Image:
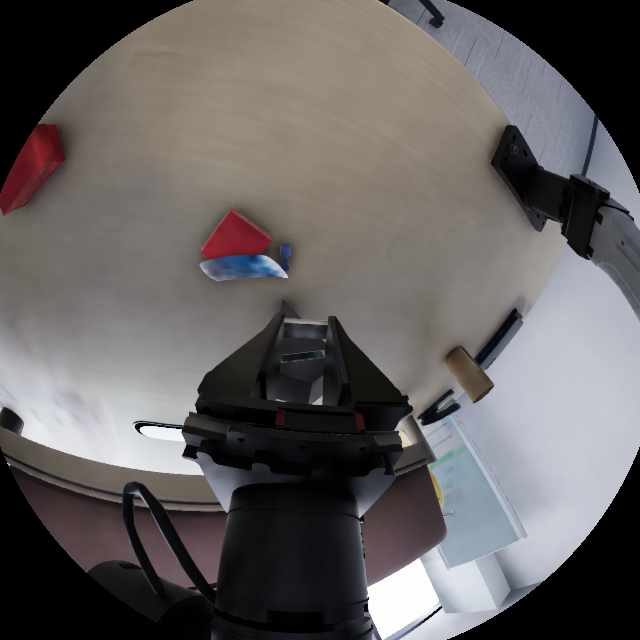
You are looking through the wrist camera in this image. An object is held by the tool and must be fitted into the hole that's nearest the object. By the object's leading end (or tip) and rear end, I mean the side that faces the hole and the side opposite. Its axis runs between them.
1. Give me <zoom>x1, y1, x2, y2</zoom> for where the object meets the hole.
<zoom>250, 290, 350, 390</zoom>
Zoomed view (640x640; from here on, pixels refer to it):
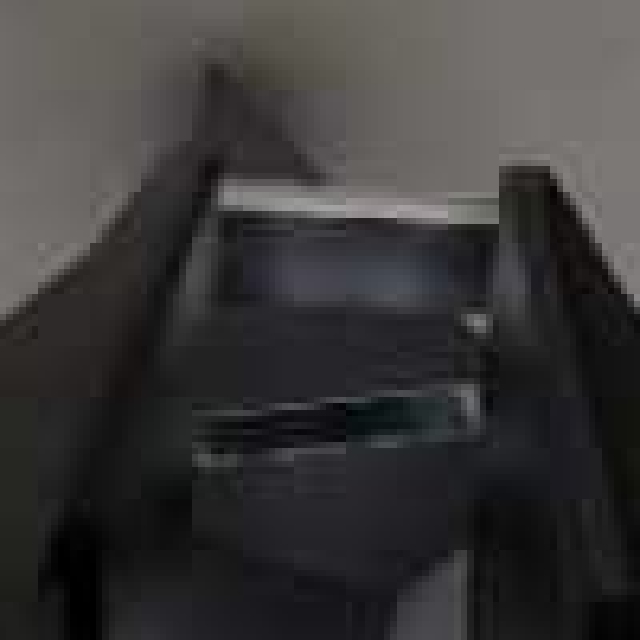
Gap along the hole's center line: 20.3 mm
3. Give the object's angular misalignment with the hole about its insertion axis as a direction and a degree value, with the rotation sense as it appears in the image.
clockwise 11 deg
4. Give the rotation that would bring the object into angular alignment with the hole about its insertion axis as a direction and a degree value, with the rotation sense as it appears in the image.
anticlockwise 11 deg
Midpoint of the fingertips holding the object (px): (357, 264)
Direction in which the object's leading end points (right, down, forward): [-0.14, 0.85, 0.50]
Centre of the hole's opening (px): (337, 425)
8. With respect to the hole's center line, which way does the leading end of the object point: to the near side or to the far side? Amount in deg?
7° to the near side
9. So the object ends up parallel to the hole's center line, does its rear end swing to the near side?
Yes
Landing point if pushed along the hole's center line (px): (338, 425)
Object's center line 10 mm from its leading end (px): (367, 211)
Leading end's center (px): (356, 292)
